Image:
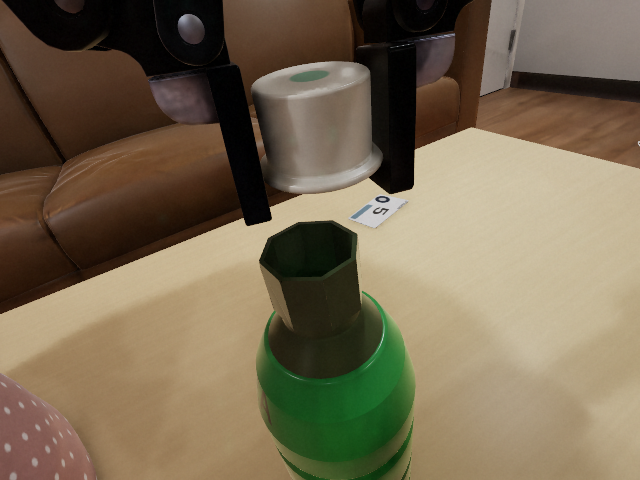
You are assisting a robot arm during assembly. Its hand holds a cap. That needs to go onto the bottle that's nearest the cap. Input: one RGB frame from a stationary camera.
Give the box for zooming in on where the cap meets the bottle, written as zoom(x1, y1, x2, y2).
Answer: zoom(170, 20, 520, 370)
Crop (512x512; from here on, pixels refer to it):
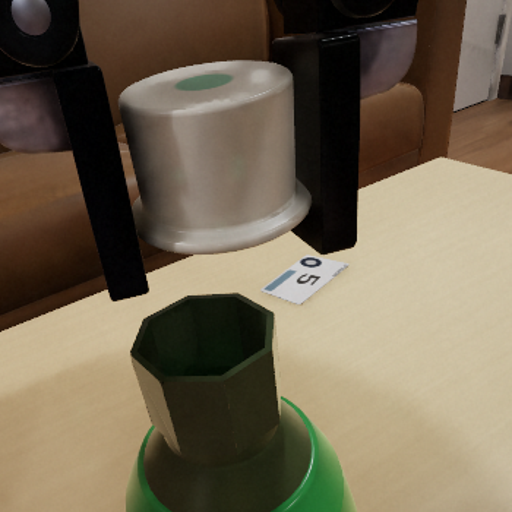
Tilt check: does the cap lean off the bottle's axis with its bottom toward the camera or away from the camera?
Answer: Away
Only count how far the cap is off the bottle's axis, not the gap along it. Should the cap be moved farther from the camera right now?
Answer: No
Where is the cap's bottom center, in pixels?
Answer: [220, 208]
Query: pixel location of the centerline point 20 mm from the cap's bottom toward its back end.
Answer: [205, 103]
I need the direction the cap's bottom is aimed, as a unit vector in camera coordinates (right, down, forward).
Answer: [0.13, 0.77, 0.63]
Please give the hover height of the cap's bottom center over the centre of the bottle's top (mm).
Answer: 18 mm
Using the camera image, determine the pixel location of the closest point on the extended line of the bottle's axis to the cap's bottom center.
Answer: [186, 250]
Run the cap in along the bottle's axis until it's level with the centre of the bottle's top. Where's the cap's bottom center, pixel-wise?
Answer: [231, 283]
